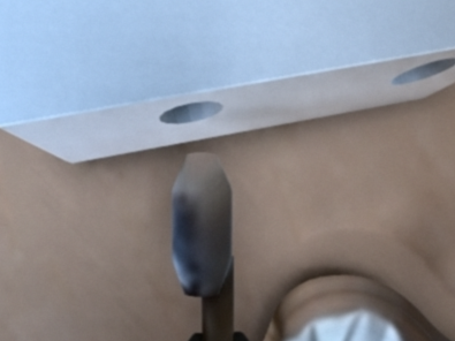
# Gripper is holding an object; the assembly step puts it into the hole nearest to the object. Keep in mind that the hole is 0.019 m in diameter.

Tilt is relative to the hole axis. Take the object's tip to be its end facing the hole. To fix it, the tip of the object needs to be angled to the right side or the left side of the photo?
It needs to be angled to the left side.
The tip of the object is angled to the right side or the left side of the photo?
It is angled to the right side.
